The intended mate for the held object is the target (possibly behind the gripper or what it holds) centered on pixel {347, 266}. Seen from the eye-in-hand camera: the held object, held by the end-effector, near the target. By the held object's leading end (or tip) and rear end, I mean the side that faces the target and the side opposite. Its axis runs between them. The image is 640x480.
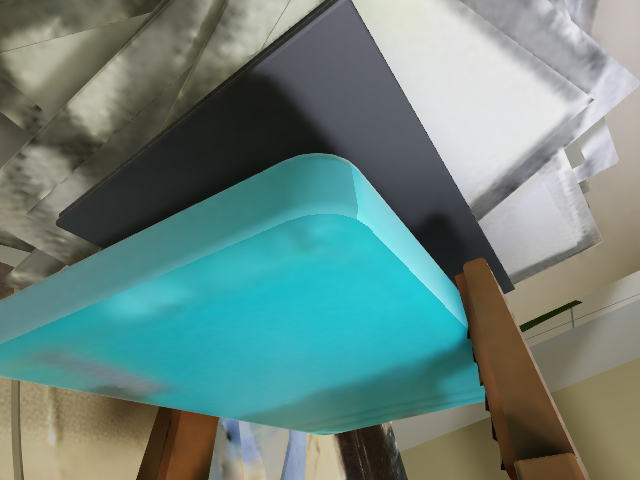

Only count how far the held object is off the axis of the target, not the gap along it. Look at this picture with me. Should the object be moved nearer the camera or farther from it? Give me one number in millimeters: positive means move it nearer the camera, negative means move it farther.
-1.9 mm
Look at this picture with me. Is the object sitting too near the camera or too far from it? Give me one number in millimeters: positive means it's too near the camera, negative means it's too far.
+1.9 mm
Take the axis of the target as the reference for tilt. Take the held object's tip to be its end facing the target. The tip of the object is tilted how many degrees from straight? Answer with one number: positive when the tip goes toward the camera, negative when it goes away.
+5°
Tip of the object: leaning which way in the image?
Right
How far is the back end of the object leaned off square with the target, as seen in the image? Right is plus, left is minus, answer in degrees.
-8°
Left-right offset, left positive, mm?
11.3 mm
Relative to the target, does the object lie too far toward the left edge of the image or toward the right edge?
It lies too far toward the left edge.
